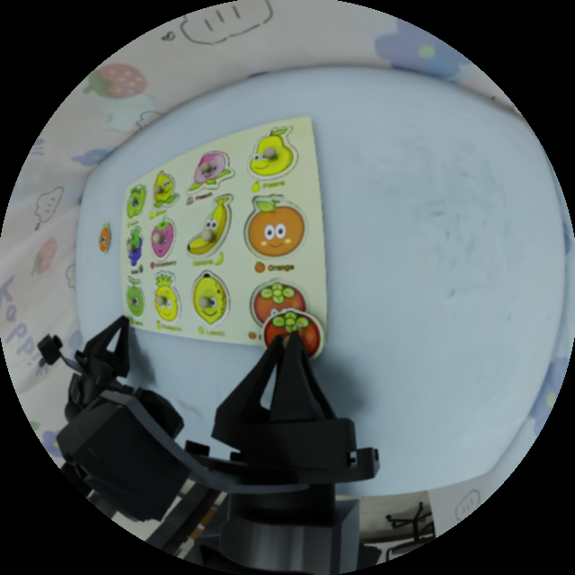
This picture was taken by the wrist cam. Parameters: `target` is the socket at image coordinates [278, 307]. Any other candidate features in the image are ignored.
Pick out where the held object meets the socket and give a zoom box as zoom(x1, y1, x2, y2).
zoom(220, 260, 380, 420)
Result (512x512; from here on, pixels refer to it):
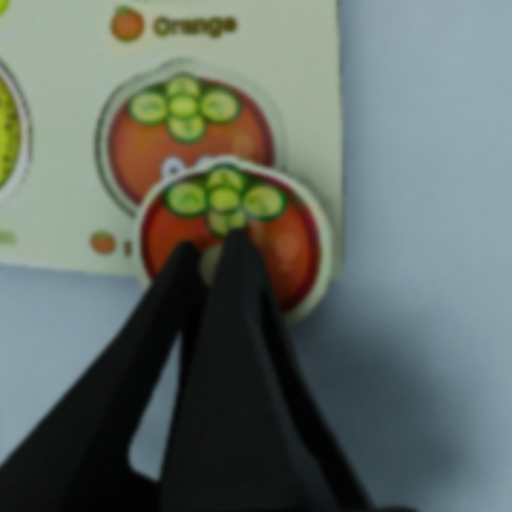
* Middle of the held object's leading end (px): [231, 247]
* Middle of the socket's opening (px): [187, 152]
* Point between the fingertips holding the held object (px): [220, 247]
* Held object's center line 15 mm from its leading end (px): [211, 260]
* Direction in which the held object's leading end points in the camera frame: [0.33, 0.03, 0.94]
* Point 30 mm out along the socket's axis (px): [147, 176]
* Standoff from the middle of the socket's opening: 8.0 mm
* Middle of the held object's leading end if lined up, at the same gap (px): [178, 158]
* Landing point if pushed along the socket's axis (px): [238, 238]
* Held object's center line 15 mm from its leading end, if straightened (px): [216, 267]
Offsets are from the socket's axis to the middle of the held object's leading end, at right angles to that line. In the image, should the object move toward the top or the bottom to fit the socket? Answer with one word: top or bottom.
top
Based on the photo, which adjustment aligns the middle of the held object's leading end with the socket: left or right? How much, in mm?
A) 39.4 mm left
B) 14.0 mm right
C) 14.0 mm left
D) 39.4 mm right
C
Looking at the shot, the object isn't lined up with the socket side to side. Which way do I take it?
Left
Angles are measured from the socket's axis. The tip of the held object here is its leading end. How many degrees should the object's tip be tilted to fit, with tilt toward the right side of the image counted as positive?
-4°
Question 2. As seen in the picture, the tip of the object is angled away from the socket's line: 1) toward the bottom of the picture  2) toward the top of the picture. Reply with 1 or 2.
1
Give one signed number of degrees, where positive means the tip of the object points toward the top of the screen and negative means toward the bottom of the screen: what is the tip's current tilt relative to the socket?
-6
